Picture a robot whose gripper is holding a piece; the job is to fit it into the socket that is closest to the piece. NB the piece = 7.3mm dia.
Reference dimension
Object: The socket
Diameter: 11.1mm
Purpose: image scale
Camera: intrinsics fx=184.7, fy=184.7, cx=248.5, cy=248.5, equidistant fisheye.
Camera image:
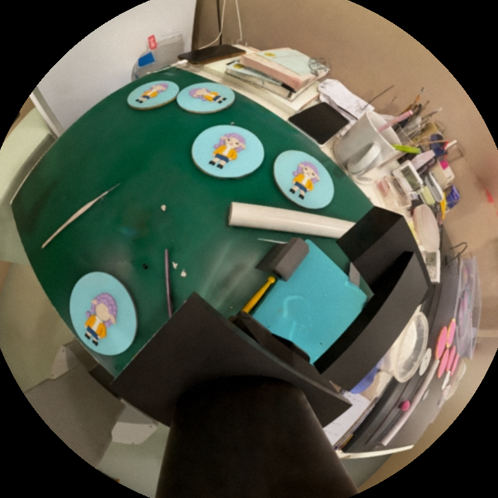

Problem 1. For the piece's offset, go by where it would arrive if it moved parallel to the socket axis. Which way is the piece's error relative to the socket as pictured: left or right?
Left
